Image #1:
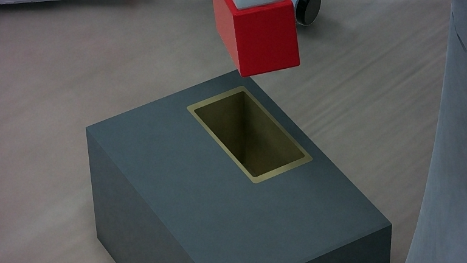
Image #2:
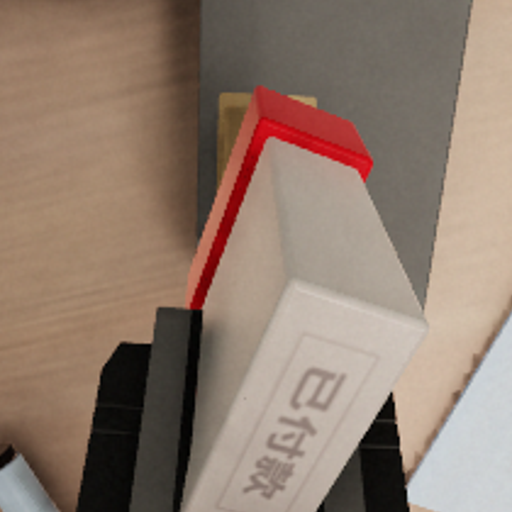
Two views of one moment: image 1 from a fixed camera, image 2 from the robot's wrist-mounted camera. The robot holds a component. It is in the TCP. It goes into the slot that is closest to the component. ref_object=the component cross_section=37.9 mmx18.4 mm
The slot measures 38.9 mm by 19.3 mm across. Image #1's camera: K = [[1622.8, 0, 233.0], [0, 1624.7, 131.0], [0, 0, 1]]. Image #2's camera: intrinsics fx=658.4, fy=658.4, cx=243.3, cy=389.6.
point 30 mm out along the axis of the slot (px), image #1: (247, 59)
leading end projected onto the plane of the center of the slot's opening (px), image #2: (253, 184)
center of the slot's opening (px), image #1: (248, 132)
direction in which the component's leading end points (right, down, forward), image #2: [-0.01, -0.60, 0.80]
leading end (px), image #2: (265, 204)
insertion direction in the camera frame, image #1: [0.02, 0.76, 0.65]
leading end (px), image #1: (257, 47)
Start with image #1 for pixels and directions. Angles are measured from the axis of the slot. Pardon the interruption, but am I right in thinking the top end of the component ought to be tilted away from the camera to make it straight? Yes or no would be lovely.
No
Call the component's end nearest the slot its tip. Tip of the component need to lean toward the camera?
No
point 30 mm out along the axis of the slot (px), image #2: (273, 215)
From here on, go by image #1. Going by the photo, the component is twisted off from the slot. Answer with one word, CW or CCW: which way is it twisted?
CW
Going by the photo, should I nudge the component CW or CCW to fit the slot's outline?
Nudge it 17.5° CCW.
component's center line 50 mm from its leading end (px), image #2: (281, 353)
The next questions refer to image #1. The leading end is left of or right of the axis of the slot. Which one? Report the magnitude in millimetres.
right, 3 mm
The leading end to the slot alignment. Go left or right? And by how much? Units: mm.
left, 3 mm
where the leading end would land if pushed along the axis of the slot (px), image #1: (258, 135)
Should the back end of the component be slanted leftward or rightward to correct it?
It should be slanted rightward.
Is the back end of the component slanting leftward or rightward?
It slants leftward.
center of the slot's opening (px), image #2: (262, 196)
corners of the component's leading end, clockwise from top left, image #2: (256, 82), (355, 122), (273, 303), (187, 276)
